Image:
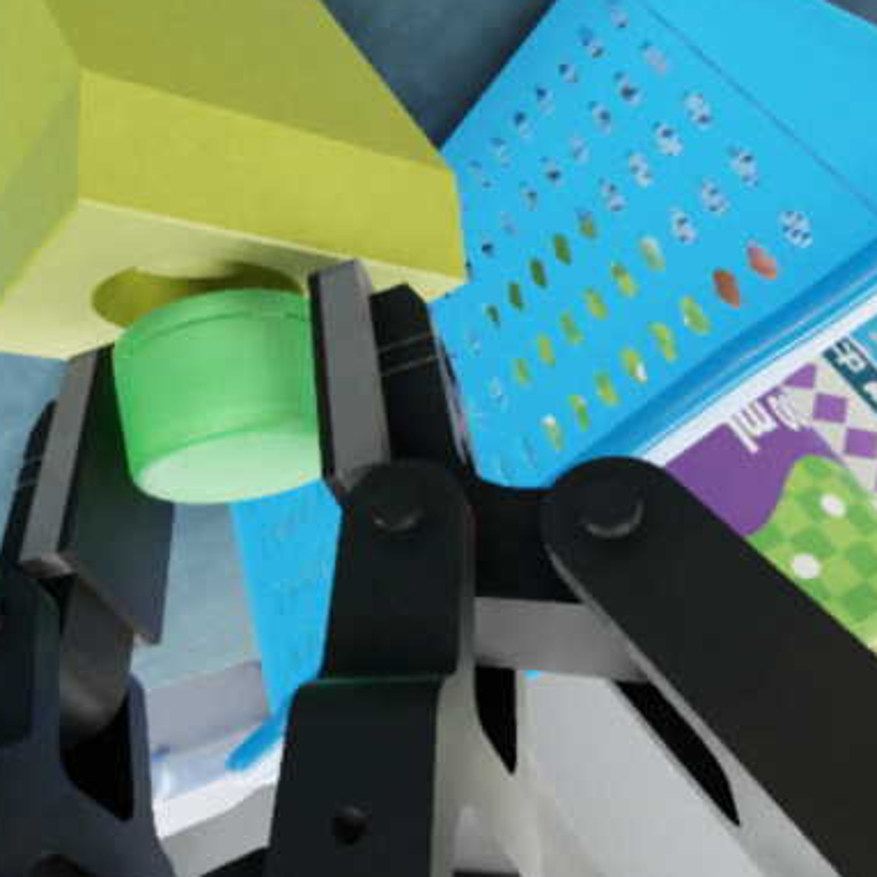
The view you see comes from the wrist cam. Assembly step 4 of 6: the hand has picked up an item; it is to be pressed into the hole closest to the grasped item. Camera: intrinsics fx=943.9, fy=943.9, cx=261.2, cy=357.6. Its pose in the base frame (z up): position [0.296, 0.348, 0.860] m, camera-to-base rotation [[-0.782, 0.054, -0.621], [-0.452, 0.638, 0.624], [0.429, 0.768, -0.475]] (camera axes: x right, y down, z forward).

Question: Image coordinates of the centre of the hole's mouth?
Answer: (198, 303)
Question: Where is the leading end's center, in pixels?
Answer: (224, 344)
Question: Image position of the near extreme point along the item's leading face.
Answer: (222, 289)
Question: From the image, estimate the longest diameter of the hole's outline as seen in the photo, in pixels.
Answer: 214
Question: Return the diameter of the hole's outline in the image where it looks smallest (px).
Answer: 79
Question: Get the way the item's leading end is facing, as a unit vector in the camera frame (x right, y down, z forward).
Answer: [-0.16, -0.89, 0.42]
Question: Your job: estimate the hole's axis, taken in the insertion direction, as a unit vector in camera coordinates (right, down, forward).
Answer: [-0.04, -0.95, 0.32]
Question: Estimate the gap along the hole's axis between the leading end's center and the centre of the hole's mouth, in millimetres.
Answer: 10.4
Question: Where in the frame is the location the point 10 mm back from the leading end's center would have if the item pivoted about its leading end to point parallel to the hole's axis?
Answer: (226, 414)
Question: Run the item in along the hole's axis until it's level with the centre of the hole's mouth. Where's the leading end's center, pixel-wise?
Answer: (222, 274)
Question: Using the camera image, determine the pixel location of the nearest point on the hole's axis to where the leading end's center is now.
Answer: (199, 368)
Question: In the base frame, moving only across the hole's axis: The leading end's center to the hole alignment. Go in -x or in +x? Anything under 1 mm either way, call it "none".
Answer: -x
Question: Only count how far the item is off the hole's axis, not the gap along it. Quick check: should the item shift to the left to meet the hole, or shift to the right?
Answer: It should shift to the left.
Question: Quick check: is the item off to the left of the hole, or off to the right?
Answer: It's off to the right.
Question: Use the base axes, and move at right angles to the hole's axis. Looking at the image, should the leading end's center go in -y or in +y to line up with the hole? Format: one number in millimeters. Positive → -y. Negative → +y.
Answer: -10.1
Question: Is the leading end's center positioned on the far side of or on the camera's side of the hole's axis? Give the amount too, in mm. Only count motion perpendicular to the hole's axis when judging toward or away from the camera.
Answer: 10.5 mm to the camera's side
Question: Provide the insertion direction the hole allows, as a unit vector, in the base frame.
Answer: [-0.22, -0.39, -0.90]
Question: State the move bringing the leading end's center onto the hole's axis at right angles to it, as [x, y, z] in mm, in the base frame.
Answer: [-2.8, 10.1, -3.7]
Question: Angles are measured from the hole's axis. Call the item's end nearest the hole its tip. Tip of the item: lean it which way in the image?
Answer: Right
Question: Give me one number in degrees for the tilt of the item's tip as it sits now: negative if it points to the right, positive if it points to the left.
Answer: +6.5°
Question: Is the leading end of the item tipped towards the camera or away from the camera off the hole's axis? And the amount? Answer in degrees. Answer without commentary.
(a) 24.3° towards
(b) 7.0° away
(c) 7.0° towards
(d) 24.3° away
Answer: b
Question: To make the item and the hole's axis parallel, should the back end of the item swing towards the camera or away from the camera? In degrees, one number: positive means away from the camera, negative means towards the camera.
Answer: +7.0
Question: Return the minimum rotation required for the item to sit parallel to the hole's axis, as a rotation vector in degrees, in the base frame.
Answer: [-9, 2, 1]
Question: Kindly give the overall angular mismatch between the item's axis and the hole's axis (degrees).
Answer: 9.6
